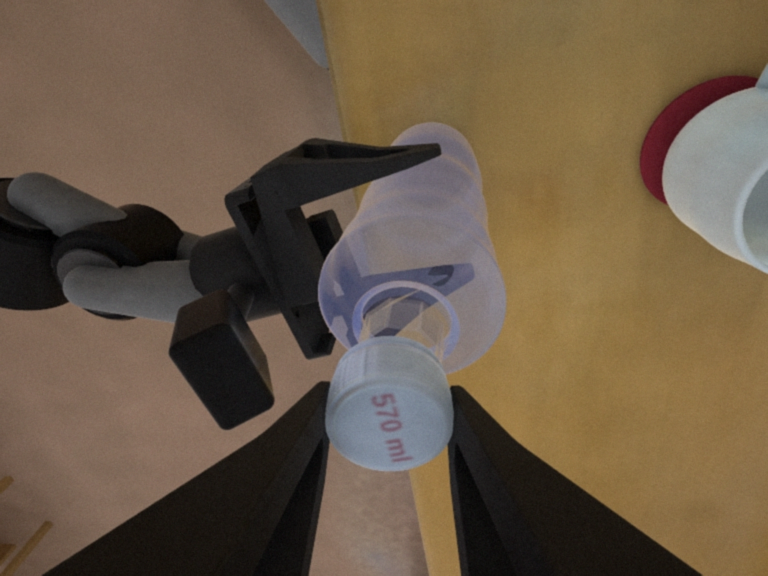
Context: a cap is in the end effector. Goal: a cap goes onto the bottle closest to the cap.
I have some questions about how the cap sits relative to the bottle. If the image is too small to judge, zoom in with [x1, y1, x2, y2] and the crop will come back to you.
[310, 300, 490, 480]
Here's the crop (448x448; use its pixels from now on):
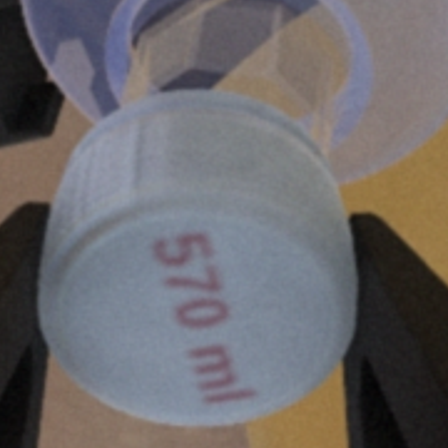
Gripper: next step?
Swing the cap's tail end 6 deg to the left and 4 deg away from the viewer, pivoting on its leading end. Shift the cap 1.7 mm to the right. Then slide it straight on.
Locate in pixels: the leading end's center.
[198, 201]
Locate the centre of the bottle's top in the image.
[222, 149]
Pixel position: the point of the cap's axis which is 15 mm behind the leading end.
[197, 296]
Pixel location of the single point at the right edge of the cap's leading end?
[334, 216]
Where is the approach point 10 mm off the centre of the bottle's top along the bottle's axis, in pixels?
[213, 205]
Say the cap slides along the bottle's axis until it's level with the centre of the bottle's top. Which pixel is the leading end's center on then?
[208, 148]
